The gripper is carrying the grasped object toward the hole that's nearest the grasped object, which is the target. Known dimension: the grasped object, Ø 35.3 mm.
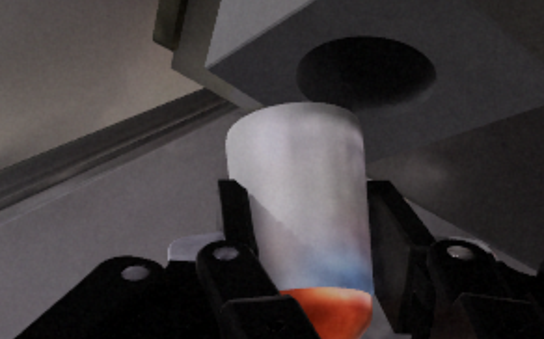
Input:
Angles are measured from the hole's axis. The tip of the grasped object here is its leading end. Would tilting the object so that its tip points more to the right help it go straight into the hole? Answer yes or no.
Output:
yes
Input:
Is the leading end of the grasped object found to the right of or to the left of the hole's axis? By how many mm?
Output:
16.3 mm left
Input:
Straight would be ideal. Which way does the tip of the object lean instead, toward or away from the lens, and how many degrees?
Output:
Toward the lens, 5°
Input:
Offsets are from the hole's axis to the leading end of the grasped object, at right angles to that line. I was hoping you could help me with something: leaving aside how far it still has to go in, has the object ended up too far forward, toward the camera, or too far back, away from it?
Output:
back
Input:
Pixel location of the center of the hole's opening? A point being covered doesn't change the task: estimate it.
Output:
(363, 80)
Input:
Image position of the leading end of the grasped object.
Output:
(291, 133)
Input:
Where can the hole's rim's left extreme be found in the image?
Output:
(295, 73)
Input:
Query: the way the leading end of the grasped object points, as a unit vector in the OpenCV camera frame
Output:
[0.00, -0.93, 0.36]
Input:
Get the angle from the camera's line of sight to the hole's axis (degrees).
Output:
54
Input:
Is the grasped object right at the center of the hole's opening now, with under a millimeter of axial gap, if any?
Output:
no
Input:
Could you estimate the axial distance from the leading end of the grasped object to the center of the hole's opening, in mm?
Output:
18.1
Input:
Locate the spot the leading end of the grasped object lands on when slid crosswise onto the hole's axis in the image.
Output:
(356, 137)
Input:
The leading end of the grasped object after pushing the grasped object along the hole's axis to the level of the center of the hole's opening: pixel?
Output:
(301, 78)
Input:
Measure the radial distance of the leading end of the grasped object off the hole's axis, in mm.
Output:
16.4
